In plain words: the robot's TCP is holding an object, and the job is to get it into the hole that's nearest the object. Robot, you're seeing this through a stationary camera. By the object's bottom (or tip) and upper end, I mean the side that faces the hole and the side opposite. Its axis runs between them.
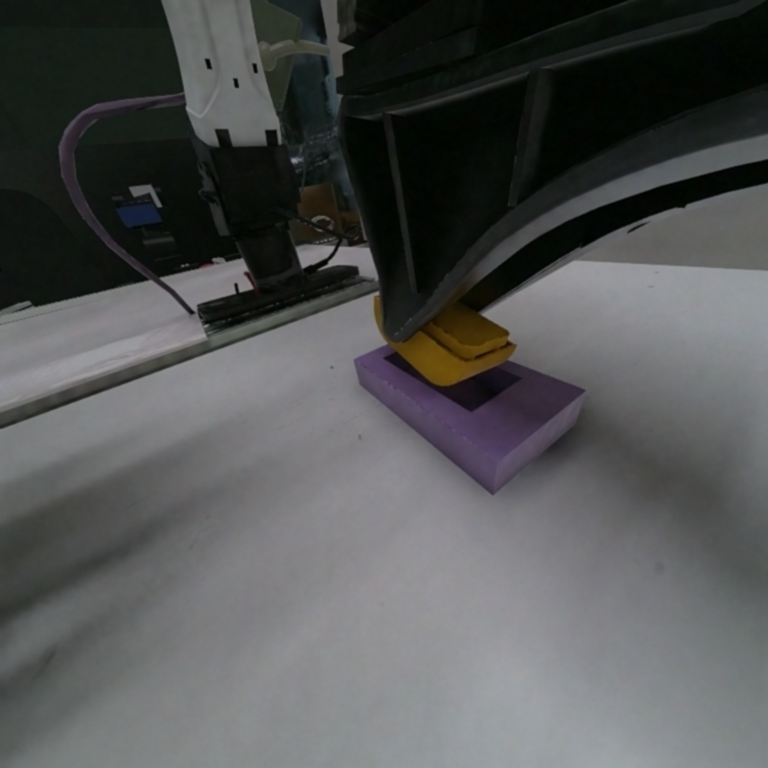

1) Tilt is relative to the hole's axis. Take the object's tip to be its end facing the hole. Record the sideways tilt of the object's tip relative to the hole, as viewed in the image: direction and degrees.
Left, 15°

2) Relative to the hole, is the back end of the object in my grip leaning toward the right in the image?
Yes

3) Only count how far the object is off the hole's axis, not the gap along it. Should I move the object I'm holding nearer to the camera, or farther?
I should move it nearer.

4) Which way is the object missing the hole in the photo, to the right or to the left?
It's missing it to the left.

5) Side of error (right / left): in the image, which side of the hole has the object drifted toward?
Left

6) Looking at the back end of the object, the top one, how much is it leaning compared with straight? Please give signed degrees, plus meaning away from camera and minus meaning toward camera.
-5°
